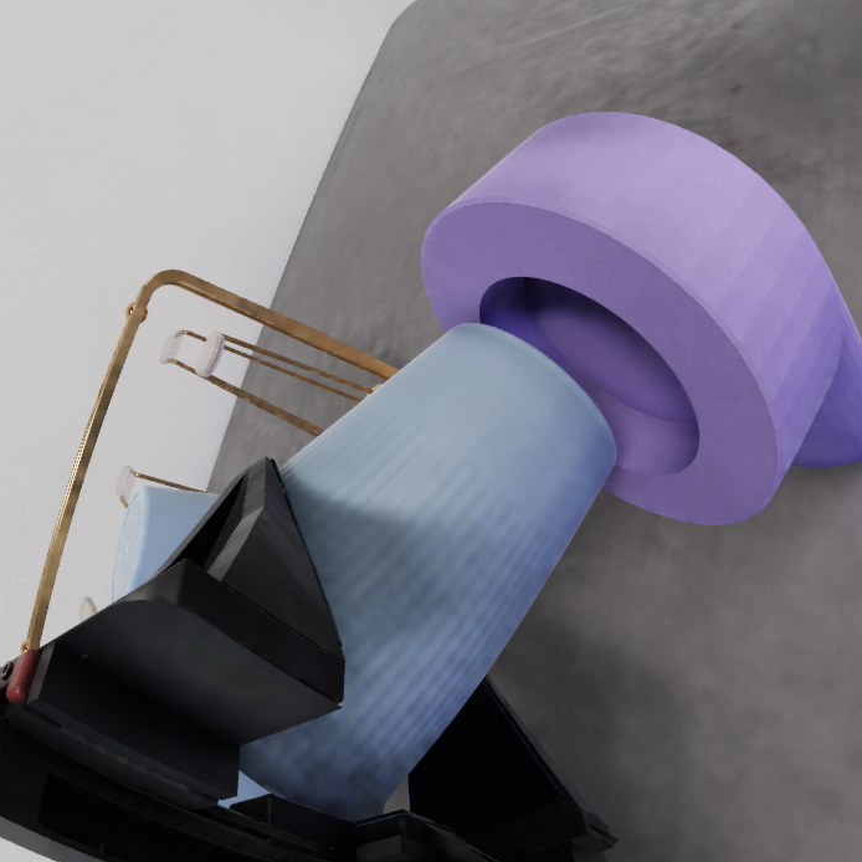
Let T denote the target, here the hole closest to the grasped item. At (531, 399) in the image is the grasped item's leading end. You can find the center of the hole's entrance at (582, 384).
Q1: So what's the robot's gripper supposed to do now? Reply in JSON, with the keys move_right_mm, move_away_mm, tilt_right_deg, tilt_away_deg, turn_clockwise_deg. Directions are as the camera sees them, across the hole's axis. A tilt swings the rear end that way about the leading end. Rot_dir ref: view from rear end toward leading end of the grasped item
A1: {"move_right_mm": 7.5, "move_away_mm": -24.4, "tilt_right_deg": -1, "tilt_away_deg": -1, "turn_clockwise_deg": 0}
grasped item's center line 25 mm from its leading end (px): (472, 467)
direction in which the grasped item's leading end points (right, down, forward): [0.67, -0.73, 0.17]
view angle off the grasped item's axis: 68°
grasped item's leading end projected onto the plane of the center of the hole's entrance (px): (533, 396)
